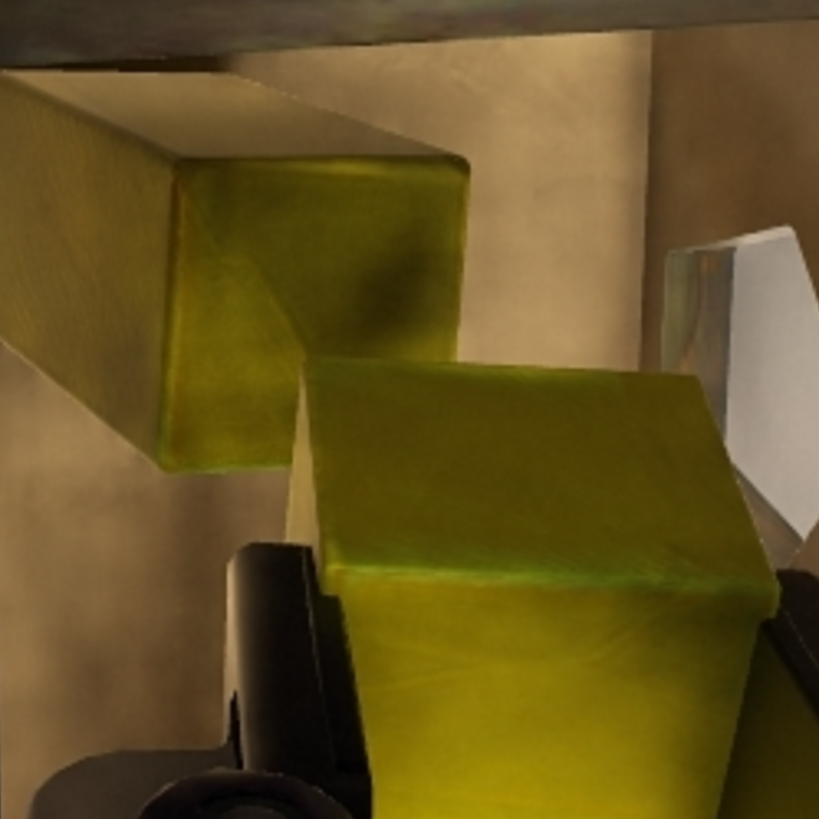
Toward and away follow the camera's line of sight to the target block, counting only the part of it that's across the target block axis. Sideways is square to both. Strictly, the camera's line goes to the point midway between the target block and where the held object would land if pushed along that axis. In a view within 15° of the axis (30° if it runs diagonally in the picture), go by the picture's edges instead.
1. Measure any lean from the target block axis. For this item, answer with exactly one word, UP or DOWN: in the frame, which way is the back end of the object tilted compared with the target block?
DOWN
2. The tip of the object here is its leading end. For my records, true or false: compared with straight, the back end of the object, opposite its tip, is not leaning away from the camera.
True
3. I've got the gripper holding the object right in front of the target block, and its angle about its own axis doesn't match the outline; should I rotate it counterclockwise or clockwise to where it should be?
Rotate it 3° clockwise.
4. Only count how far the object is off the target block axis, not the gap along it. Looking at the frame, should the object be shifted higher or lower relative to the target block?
Higher
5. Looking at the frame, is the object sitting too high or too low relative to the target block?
Too low
